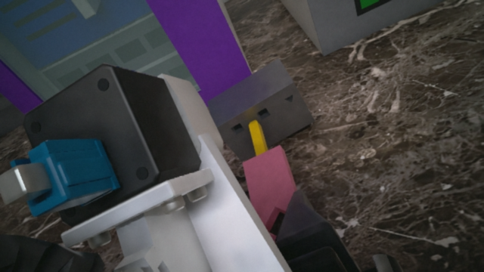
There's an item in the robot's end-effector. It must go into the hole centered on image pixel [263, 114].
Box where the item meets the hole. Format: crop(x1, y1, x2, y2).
crop(230, 90, 330, 190)
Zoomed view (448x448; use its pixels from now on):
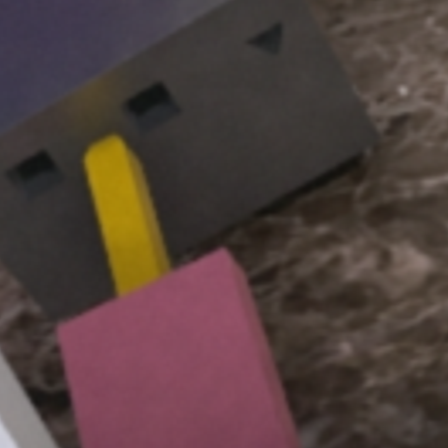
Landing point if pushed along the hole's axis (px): (103, 134)
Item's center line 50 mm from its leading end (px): (178, 405)
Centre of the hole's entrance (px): (150, 108)
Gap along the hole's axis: 4 mm
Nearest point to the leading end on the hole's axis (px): (156, 122)
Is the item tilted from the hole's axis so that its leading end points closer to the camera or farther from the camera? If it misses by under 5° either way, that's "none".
Closer
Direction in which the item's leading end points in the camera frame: [-0.17, -0.74, 0.65]
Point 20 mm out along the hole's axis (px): (182, 184)
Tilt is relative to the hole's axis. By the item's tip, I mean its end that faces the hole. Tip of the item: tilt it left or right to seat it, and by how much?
Left by 4°
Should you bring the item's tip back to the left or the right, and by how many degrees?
The left, 4°
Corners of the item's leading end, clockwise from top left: (84, 145), (116, 129), (132, 149), (100, 165)
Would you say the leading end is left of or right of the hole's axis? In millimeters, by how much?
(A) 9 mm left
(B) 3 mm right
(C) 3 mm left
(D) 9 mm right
A
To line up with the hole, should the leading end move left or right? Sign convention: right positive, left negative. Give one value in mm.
9
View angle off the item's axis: 48°
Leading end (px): (108, 147)
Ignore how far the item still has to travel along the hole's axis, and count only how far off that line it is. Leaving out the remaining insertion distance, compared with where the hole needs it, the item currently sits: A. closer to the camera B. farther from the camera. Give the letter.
B
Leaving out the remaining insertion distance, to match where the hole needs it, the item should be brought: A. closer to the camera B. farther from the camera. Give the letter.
A
